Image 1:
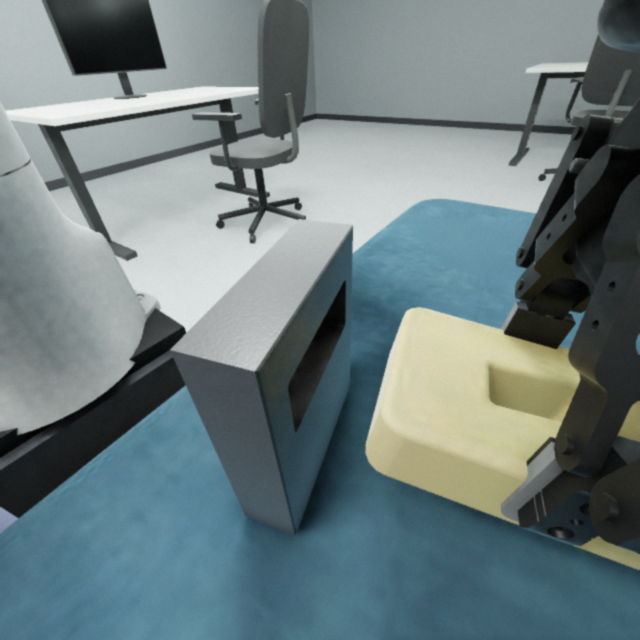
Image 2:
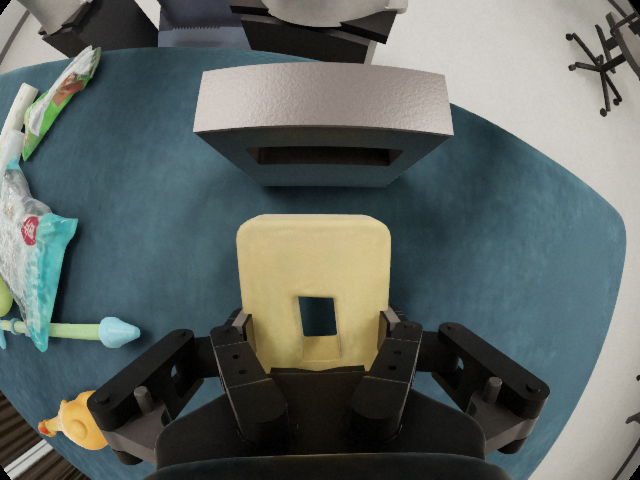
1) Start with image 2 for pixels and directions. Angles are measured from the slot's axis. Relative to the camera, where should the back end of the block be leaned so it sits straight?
Toward the camera

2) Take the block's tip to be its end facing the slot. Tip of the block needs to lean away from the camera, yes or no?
Yes

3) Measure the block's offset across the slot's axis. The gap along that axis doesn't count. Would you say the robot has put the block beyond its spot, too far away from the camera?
Yes

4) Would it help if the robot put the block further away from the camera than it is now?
No

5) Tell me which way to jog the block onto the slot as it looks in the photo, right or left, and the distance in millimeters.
Right, 4.8 millimeters

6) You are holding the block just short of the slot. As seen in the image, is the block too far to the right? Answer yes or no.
No
